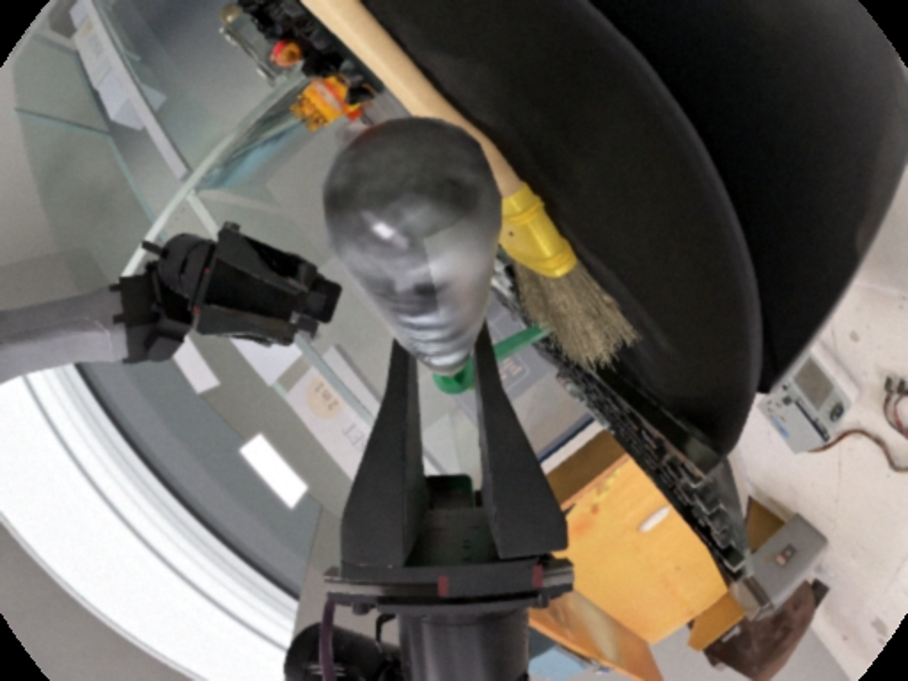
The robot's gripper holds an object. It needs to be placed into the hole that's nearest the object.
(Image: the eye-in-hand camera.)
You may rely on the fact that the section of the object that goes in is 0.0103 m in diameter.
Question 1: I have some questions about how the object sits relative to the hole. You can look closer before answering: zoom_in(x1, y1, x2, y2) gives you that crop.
zoom_in(360, 300, 540, 480)
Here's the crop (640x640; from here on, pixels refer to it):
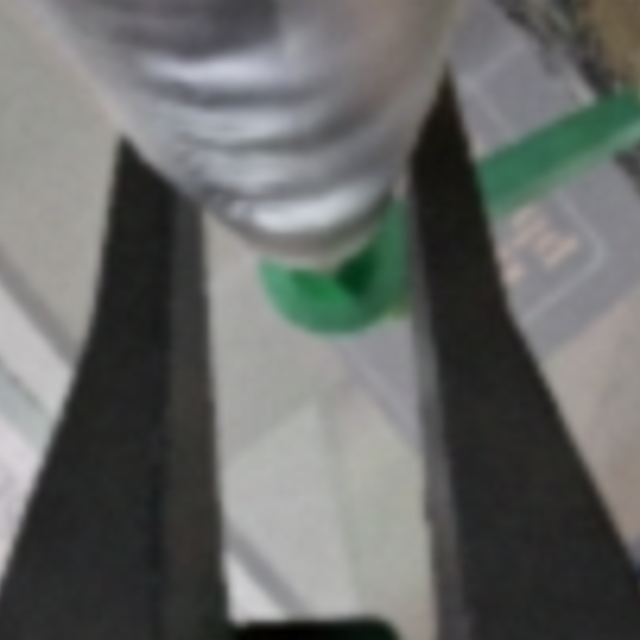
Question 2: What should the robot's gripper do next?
Tilt the object's back end 11 degrees left and 9 degrees down in the image, pivoting on its leading end. Then push it straight in.
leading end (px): (325, 262)
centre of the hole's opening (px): (332, 261)
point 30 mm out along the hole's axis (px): (278, 261)
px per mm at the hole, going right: 6.7
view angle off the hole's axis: 13 degrees
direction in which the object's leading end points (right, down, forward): [0.03, 0.25, 0.97]
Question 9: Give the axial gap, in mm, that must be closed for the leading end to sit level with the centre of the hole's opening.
Hard to tell when looking along the axis: roughly 0 to 11 mm. A side view would help.
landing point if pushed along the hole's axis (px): (332, 262)
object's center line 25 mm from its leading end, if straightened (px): (280, 262)
